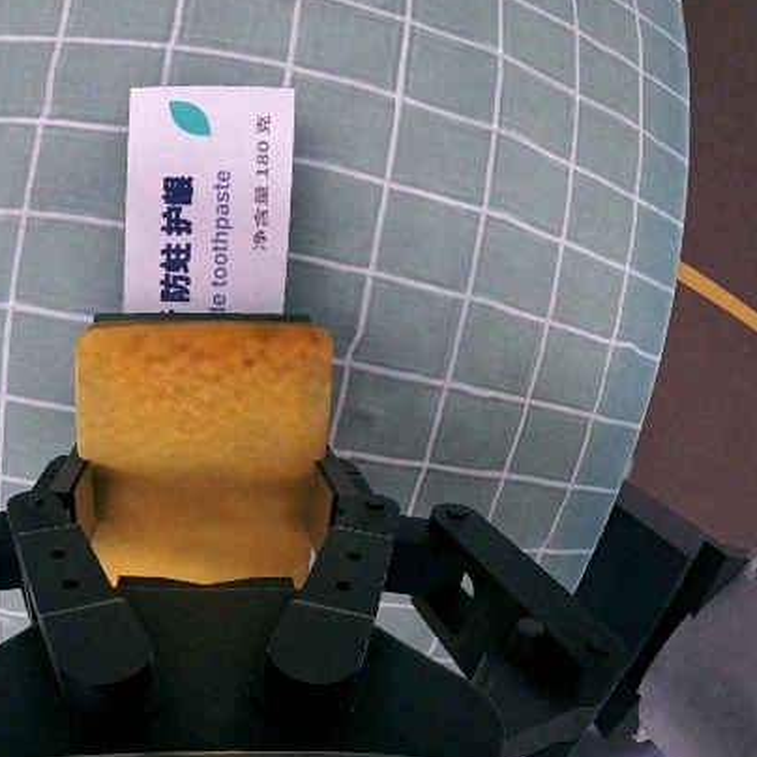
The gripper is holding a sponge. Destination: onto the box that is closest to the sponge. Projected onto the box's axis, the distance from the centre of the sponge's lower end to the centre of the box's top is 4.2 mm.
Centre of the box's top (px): (200,426)
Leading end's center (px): (201,460)
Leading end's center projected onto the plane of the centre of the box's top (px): (201,456)
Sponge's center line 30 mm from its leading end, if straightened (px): (200,501)

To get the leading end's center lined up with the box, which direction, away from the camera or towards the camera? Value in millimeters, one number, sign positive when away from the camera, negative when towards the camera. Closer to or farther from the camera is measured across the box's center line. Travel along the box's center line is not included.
-10.5
